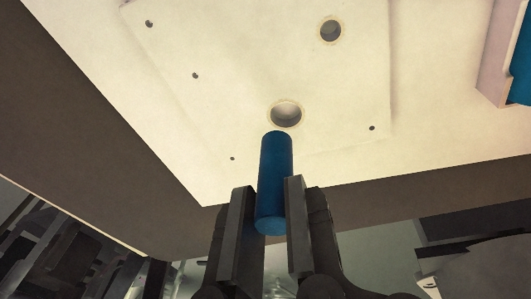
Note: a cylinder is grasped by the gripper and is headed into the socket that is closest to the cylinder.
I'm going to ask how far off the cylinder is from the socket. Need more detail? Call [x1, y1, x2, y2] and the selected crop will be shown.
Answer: [180, 80, 380, 280]
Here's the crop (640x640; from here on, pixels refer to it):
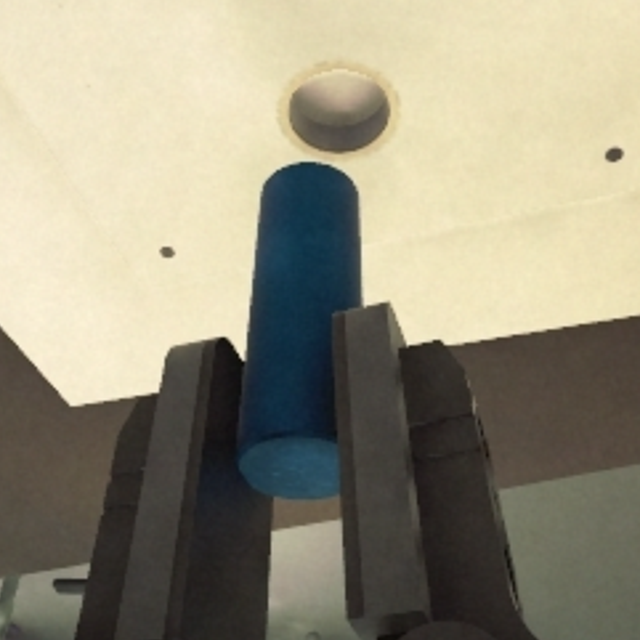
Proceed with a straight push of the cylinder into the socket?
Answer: Not yet. Shift the cylinder 4.4 mm right and 2.3 mm closer to the camera. Then slide it straight in.
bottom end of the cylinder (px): [309, 197]
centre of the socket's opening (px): [338, 113]
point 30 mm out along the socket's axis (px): [337, 229]
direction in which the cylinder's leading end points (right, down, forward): [0.05, -0.68, 0.73]
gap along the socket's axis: 20.2 mm
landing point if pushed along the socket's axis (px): [313, 123]
